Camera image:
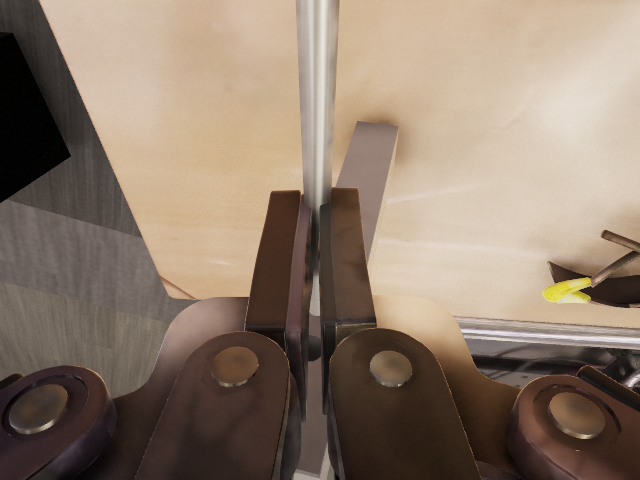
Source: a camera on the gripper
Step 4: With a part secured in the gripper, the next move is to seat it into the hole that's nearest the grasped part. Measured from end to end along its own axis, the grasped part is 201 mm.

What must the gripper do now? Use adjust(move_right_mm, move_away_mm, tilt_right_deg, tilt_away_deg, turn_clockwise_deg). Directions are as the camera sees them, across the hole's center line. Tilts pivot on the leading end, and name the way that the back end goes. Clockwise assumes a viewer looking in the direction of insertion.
adjust(-2.8, 0.1, 0, 3, 0)
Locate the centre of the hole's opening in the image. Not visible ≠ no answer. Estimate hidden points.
(309, 347)
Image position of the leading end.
(317, 309)
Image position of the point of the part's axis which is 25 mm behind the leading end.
(314, 248)
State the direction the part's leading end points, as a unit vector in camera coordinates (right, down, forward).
[0.02, 0.61, 0.79]
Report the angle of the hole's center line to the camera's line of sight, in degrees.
28.2
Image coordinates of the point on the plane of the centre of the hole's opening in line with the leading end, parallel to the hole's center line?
(319, 347)
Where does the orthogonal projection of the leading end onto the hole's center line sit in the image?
(306, 309)
